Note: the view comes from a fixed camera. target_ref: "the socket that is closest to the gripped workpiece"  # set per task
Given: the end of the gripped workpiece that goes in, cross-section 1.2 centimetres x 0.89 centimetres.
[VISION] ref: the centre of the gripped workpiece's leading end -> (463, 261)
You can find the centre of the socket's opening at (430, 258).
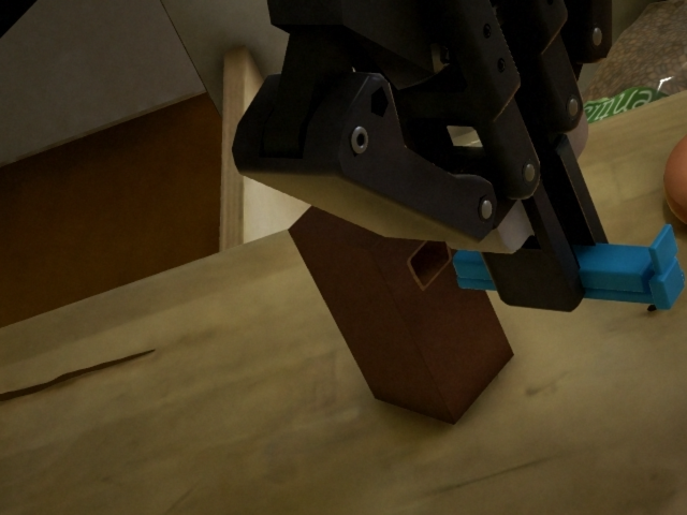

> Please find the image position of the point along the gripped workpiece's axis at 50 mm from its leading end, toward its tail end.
(644, 274)

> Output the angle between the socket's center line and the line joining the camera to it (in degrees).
49°

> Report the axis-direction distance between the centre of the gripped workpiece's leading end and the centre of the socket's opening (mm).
8.0 mm

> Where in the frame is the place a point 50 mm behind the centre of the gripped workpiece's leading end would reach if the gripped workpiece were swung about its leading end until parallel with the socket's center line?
(624, 301)

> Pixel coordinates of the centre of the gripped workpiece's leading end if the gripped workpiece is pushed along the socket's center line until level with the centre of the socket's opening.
(440, 255)

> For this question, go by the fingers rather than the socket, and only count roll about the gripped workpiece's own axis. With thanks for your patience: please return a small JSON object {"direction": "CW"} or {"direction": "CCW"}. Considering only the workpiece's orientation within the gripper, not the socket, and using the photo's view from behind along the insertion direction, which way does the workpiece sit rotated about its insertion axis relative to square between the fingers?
{"direction": "CW"}

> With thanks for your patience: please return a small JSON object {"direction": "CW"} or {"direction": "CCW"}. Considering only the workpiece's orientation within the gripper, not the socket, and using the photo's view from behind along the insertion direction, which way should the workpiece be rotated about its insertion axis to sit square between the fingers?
{"direction": "CCW"}

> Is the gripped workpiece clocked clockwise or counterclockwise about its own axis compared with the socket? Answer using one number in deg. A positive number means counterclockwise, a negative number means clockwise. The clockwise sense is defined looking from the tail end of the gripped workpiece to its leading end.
-6

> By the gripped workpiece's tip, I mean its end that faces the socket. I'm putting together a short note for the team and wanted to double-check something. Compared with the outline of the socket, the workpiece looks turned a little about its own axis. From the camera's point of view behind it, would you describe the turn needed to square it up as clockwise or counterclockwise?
Counterclockwise

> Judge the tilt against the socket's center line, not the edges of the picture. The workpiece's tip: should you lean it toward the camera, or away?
away

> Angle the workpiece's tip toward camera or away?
away

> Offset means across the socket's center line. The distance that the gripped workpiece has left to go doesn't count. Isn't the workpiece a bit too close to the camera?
No

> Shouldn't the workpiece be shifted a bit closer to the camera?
Yes

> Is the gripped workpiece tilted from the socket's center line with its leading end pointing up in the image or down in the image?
Down

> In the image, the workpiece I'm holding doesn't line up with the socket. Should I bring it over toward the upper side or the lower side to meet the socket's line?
lower

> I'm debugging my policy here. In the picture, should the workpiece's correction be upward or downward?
Downward
